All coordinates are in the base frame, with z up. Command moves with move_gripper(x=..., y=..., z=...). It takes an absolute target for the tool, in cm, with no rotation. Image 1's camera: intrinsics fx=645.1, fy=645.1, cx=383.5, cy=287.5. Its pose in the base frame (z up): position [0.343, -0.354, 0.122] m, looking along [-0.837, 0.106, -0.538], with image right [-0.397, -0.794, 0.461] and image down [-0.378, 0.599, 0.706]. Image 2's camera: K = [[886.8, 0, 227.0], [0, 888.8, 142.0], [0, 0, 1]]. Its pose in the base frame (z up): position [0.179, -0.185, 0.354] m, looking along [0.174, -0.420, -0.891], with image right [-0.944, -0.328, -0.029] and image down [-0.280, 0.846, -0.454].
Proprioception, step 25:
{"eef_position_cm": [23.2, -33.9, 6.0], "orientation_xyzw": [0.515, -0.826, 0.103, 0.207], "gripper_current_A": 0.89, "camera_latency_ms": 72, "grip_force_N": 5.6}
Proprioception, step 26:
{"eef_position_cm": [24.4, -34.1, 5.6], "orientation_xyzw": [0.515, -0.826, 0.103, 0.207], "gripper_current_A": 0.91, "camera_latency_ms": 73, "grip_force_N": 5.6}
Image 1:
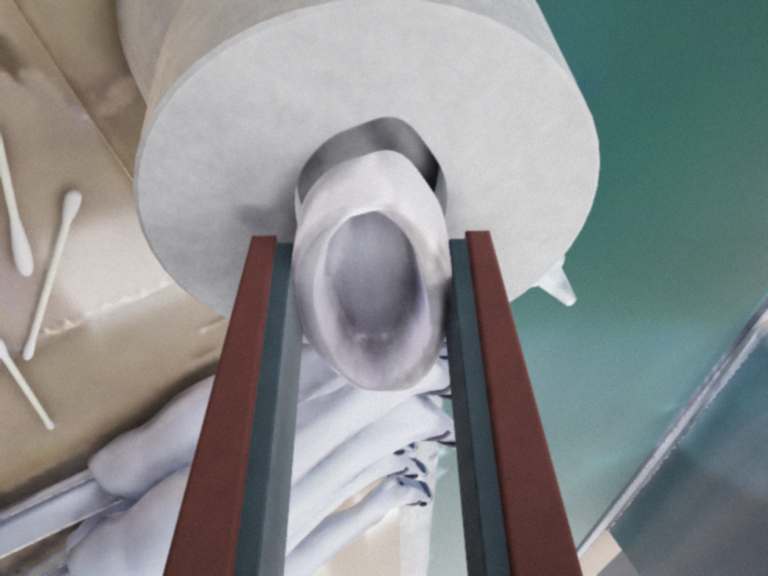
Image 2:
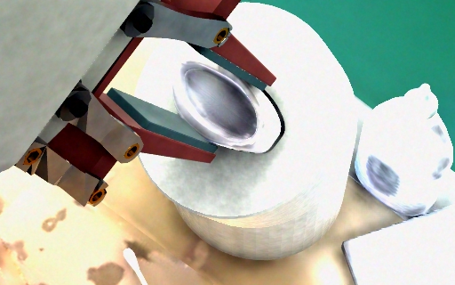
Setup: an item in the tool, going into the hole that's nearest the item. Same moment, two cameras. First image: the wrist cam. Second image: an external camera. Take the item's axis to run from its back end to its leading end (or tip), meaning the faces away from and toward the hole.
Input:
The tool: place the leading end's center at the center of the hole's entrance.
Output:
move_gripper(x=24.4, y=-34.4, z=5.1)
